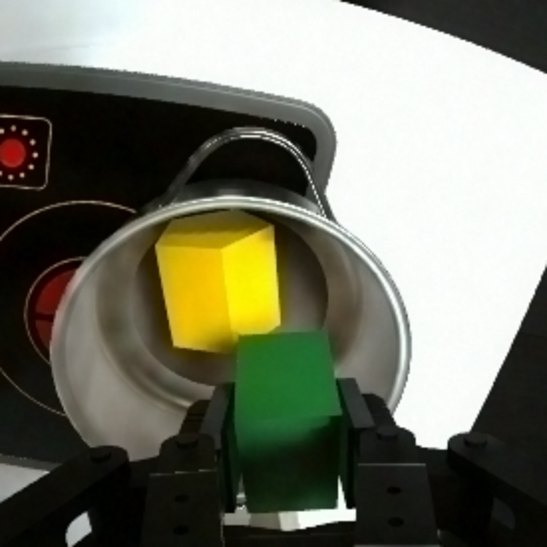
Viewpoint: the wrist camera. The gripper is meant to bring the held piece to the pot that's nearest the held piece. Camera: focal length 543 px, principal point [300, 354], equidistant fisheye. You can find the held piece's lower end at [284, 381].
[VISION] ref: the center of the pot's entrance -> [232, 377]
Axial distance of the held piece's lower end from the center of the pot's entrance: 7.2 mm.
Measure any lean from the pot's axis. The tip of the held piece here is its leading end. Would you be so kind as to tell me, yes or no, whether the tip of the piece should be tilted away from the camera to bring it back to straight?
Yes
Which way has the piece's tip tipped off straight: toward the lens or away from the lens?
Toward the lens, by 4°.
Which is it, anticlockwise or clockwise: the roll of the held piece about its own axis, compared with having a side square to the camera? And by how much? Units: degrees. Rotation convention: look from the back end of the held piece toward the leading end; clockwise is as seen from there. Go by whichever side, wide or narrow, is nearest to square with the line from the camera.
0 degrees
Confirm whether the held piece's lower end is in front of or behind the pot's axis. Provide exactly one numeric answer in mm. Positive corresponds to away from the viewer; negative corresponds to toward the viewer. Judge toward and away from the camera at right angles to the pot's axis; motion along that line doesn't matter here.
-1.2
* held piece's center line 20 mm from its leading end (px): [287, 425]
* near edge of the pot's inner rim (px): [210, 206]
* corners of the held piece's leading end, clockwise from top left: [238, 334], [326, 330], [325, 422], [248, 426]
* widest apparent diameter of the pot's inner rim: 344 px
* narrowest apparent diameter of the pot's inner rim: 290 px
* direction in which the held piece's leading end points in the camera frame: [-0.06, -0.59, 0.80]
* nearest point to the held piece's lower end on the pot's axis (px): [232, 390]
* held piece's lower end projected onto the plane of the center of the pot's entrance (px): [282, 369]
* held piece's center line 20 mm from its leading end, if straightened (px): [292, 421]
